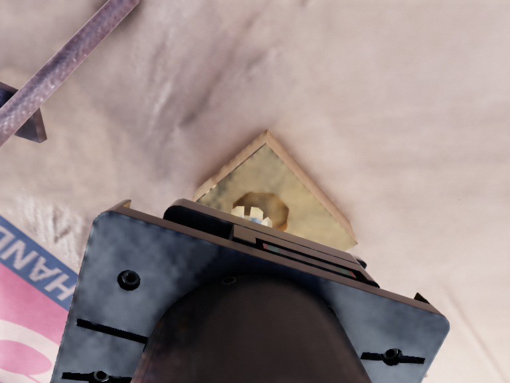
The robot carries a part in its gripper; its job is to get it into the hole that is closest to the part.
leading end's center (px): (246, 227)
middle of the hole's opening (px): (259, 216)
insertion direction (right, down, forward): [0.07, -0.47, 0.88]
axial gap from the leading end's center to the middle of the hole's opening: 2.0 mm
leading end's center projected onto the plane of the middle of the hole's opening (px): (247, 225)

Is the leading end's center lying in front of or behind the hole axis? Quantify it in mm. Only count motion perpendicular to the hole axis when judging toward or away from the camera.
behind, 7.6 mm

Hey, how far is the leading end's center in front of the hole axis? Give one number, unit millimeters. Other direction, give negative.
-7.6

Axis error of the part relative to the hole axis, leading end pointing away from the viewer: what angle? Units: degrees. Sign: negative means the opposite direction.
0
